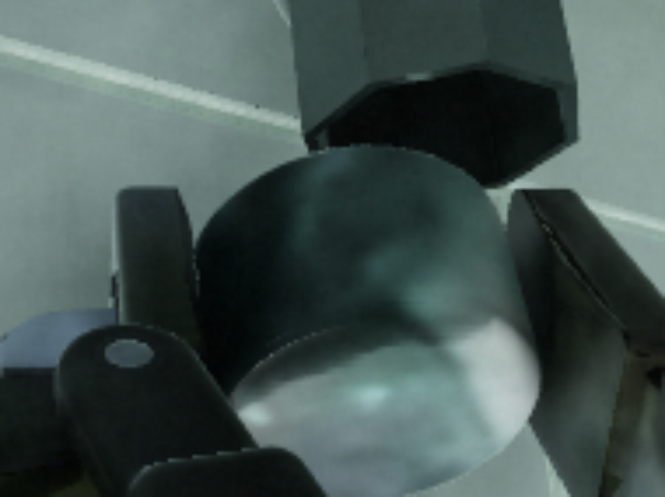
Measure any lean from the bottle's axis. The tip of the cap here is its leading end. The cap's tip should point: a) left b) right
b
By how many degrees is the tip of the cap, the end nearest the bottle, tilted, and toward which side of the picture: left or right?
4° to the left
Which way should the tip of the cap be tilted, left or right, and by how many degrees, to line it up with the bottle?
Right, 4 degrees
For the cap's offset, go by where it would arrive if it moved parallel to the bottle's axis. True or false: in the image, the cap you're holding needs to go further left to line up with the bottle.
False
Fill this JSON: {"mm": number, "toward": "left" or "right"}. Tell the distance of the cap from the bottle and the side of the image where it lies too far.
{"mm": 12.8, "toward": "left"}
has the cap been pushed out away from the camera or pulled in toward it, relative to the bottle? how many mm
pushed out away from the camera, 6.8 mm
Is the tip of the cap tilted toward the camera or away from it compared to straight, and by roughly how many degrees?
Away from the camera, 16°
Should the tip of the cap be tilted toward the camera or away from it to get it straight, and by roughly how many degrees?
Toward the camera, 16°
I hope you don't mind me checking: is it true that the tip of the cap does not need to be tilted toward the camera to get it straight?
No
